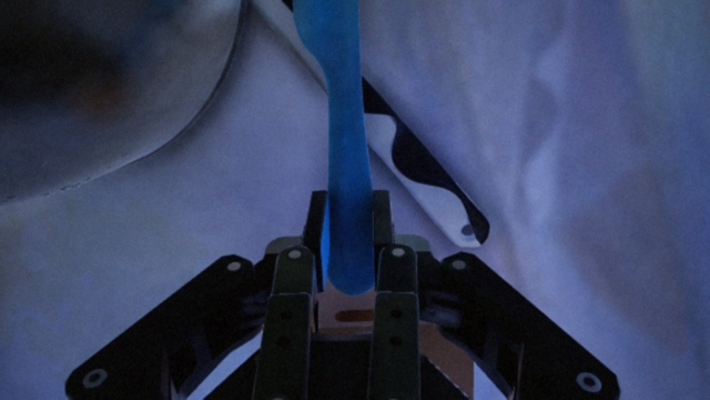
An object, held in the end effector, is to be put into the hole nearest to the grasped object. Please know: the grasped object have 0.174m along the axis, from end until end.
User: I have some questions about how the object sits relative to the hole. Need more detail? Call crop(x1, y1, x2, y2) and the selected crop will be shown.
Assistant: crop(170, 110, 420, 360)
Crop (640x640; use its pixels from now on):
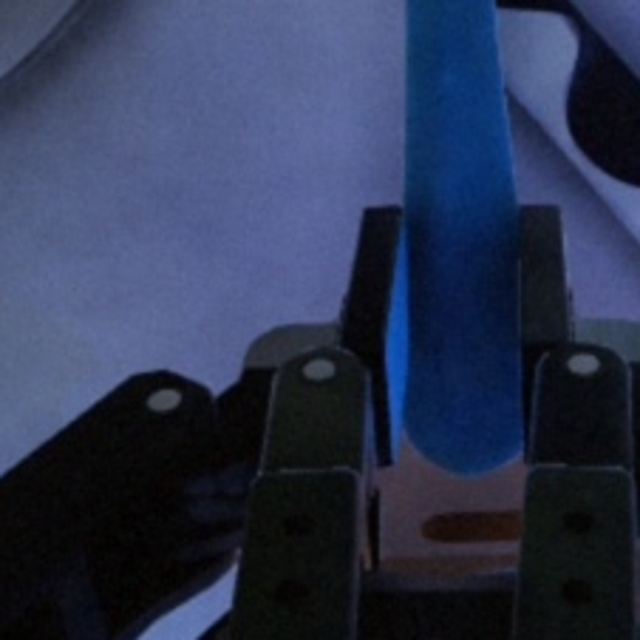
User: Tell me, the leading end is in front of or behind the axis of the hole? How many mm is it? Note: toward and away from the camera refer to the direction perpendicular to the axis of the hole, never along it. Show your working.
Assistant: Leading end at x=470, y=475, hole at x=492, y=525
Gap along the axis ≈ 9.2 mm
Pushed straight in, it lands at x=474, y=525
Its miss has a component of 1.9 px away from the viewer
Scale that way ≈ 2.99 px/mm
Offset = 1.9 / 2.99 = 0.6 mm
Answer: 0.6 mm behind
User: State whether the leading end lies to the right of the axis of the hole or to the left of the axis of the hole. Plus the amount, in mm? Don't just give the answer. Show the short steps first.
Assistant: Leading end at x=470, y=475, hole at x=492, y=525
Gap along the axis ≈ 9.2 mm
Pushed straight in, it lands at x=474, y=525
Its miss has a component of 18.7 px to the left
Scale that way ≈ 5.94 px/mm
Offset = 18.7 / 5.94 = 3.1 mm
Answer: 3.1 mm left
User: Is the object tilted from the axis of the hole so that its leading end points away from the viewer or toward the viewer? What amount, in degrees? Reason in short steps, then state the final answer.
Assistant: Leading end at x=470, y=475
50 mm back along its center line: x=457, y=180
If it were straight, that would be at x=451, y=183
The difference has a component of 2.9 px away from the viewer
At about 1.52 px/mm, that's 2.9 / 1.52 = 1.9 mm
Its back end leans asin(1.9 / 50) = 2° that way, so its leading end points toward the viewer
Answer: 2° toward
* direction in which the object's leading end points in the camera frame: [0.04, 0.97, 0.24]
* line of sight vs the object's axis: 65°
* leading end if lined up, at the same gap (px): x=489, y=476
